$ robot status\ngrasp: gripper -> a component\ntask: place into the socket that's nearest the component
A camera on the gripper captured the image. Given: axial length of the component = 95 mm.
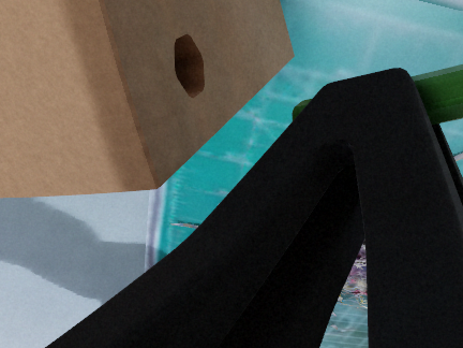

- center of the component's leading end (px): [302, 124]
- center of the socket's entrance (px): [189, 65]
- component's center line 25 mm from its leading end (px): [444, 95]
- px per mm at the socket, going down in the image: 6.1
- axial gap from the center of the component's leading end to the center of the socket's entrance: 15 mm

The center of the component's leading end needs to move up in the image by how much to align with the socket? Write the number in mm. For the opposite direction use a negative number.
13

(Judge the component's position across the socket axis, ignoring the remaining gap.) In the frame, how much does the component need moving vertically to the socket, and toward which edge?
13 mm, toward the top edge

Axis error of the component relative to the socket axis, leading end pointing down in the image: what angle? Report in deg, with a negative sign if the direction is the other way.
1

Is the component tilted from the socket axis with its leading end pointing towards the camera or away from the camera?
away

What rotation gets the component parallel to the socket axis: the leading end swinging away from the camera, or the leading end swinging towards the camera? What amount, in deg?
towards, 14 degrees

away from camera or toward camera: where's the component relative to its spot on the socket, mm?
away from camera, 7 mm

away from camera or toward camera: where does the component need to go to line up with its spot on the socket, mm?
toward camera, 7 mm
